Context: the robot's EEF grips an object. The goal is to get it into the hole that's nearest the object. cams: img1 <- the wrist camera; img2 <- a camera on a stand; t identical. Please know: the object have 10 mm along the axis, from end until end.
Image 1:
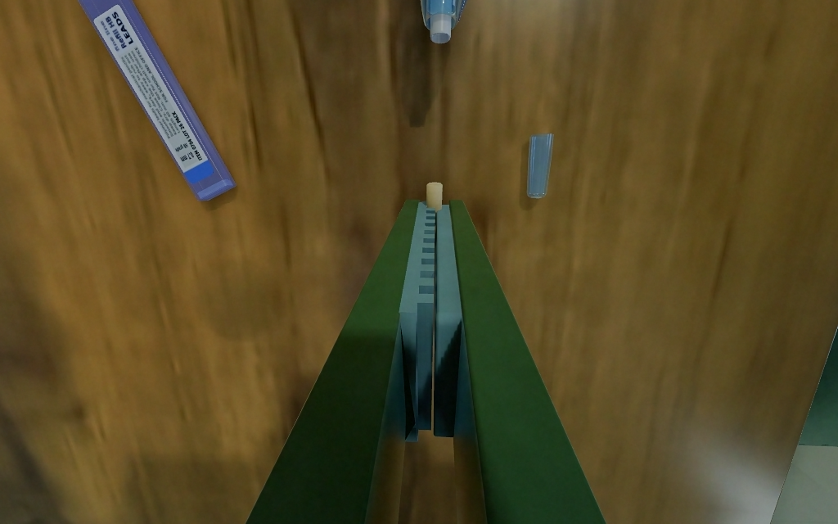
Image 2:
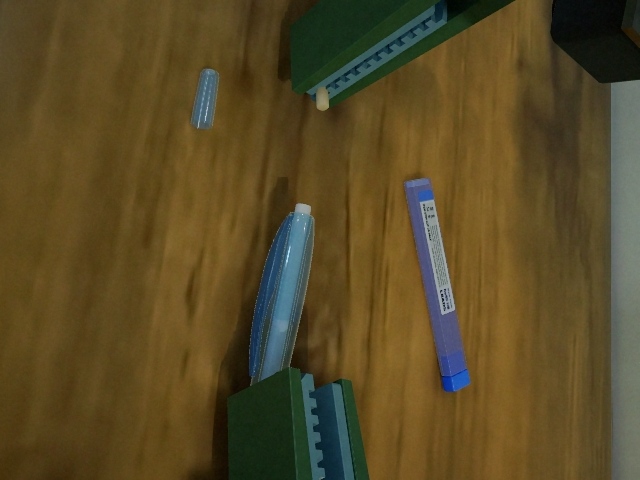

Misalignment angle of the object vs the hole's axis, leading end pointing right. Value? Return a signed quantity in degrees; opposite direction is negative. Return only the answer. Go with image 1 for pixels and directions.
0
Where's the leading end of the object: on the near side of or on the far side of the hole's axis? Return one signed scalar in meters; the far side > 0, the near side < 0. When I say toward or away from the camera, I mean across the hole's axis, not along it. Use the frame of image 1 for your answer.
0.001
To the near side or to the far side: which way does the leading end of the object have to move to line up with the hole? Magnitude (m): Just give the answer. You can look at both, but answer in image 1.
near side, 0.001 m
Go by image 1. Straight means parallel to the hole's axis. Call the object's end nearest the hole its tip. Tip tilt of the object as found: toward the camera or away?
As found, the tip is tilted 19° toward the camera.
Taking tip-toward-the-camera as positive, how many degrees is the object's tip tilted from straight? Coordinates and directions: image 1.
19 degrees
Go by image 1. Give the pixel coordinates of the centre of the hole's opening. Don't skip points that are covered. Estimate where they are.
[440, 38]
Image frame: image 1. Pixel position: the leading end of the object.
[434, 183]
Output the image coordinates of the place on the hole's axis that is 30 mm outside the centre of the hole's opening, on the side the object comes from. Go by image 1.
[438, 184]
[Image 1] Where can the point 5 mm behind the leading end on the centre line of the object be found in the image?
[434, 205]
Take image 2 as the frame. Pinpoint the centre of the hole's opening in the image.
[303, 205]
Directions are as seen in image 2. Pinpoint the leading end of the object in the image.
[322, 107]
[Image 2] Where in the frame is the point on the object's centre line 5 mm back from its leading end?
[321, 93]
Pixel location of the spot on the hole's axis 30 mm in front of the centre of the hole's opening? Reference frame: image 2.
[322, 104]
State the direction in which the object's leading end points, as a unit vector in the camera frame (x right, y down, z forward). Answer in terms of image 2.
[0.05, 0.90, -0.43]
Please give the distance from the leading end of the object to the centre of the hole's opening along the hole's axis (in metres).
0.030 m
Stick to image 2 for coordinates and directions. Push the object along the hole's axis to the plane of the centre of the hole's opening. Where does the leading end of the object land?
[303, 206]
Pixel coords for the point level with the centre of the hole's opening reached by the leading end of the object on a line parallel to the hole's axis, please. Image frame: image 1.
[436, 40]
